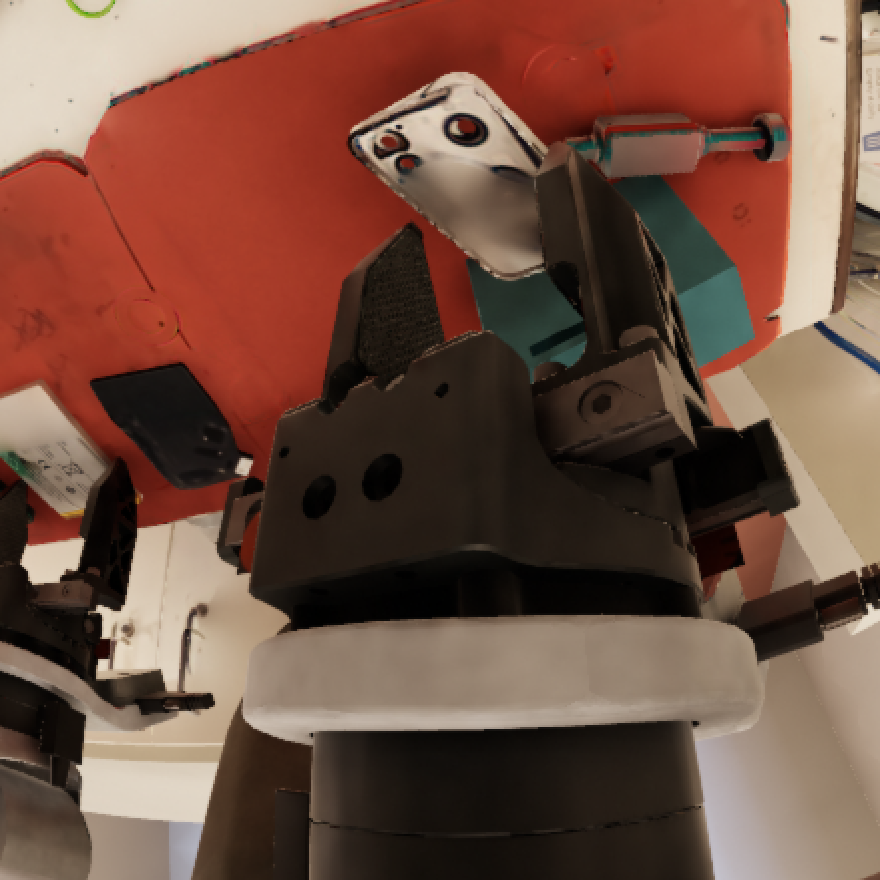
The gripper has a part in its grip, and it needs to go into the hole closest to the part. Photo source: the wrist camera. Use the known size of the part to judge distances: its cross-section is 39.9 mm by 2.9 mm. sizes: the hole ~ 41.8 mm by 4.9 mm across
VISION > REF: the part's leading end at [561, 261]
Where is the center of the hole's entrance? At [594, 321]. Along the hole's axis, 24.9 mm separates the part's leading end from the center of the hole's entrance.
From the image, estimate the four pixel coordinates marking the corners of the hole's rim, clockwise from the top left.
[528, 347], [655, 283], [661, 293], [531, 358]

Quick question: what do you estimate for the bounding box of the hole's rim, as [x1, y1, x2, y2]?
[528, 283, 661, 358]

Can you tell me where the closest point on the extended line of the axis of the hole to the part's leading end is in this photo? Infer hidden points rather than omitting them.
[562, 261]

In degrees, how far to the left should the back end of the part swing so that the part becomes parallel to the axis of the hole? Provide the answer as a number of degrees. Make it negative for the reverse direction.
-14

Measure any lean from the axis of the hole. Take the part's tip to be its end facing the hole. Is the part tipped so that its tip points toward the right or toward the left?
Its tip points toward the right.

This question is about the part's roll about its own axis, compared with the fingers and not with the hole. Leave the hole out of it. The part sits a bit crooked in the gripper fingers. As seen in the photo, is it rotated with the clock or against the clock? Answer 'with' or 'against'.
with

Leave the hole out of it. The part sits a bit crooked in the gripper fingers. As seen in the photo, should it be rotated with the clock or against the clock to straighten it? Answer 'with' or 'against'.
against

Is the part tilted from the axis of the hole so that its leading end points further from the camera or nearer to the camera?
further

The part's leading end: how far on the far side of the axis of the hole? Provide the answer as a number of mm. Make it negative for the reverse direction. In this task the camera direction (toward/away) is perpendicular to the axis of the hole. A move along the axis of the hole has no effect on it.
0

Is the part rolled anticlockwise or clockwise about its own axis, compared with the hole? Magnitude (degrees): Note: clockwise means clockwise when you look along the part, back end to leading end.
26° clockwise

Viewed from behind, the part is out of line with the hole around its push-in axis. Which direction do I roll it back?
Counterclockwise
